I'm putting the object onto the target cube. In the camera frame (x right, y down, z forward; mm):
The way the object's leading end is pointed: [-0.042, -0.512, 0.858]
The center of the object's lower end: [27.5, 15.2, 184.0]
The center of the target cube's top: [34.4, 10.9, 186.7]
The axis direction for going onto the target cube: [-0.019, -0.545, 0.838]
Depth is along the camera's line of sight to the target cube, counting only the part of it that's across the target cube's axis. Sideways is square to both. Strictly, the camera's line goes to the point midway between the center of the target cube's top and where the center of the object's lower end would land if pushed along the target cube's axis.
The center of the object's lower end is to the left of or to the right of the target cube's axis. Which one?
Left

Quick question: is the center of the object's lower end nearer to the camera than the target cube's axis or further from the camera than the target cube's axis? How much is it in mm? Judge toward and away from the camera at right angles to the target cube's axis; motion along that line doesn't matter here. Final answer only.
0 mm

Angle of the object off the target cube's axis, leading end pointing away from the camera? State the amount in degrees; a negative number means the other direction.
1.7

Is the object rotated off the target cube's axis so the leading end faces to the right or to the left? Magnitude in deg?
Left, 1.9°
